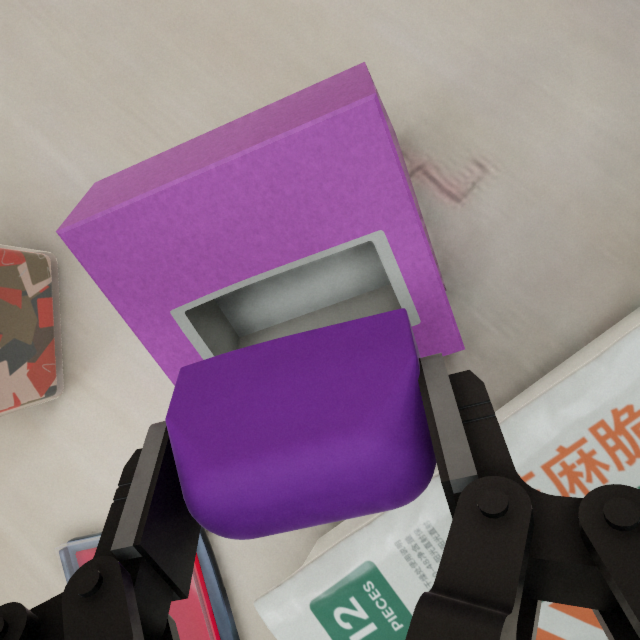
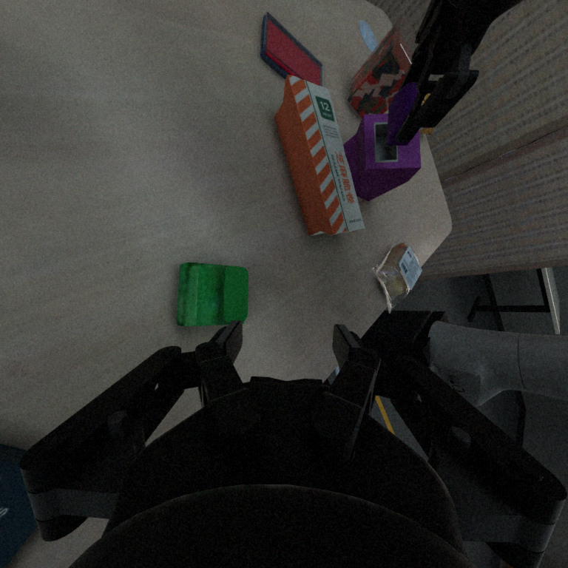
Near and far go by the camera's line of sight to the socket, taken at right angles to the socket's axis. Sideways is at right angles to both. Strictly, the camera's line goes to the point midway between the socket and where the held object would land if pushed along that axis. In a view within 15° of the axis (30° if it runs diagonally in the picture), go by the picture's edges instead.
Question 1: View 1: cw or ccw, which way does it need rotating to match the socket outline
ccw
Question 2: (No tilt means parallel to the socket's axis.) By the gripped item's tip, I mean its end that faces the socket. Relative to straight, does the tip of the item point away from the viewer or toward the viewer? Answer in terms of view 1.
toward
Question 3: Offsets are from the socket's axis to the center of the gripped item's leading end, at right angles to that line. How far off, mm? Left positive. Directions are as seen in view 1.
-4 mm
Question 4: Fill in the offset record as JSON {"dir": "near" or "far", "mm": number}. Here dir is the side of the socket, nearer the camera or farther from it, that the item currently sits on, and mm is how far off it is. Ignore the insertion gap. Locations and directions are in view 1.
{"dir": "near", "mm": 4}
